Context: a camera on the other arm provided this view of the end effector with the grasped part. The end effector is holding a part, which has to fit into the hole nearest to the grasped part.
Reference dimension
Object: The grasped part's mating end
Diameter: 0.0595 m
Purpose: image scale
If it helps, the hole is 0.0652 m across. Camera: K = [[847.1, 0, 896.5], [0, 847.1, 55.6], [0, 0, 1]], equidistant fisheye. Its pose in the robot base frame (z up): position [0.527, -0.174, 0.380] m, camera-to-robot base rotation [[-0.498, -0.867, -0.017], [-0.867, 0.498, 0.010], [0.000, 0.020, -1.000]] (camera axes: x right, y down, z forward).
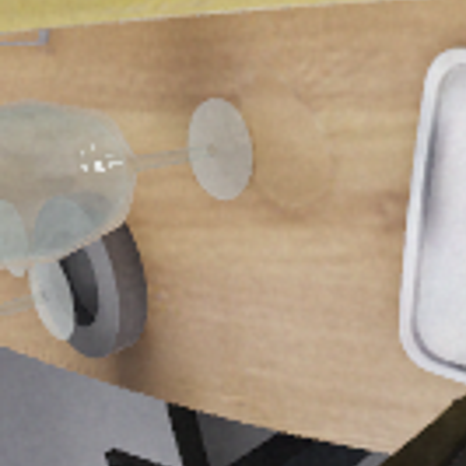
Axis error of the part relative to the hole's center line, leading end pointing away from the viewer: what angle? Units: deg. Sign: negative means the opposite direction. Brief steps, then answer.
If it were straight, the part would be seen about 60° from end-on
It's seen about 61° from end-on
Its tail end leans 61 - 60 = 1° away from the viewer, so its leading end points toward the viewer
So: -1
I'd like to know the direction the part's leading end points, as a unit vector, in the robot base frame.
[-0.01, -0.02, -1.00]
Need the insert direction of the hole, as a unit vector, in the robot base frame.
[0.00, 0.00, -1.00]
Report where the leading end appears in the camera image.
[50, 294]
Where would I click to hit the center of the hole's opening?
[72, 279]
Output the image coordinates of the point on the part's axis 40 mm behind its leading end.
[5, 308]
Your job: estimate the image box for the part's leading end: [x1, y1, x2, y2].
[29, 249, 74, 340]
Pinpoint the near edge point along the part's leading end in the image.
[69, 289]
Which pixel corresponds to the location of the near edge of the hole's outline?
[94, 272]
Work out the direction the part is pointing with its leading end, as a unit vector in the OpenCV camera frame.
[0.02, -0.02, 1.00]
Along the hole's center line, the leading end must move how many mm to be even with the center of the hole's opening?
Hard to tell at this size: about 16 to 83 mm. A closer look would settle it.
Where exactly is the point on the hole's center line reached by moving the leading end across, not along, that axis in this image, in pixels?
[46, 286]
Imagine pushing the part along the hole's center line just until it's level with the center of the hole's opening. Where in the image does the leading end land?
[76, 286]
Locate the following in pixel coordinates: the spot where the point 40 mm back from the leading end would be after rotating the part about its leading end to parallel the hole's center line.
[6, 308]
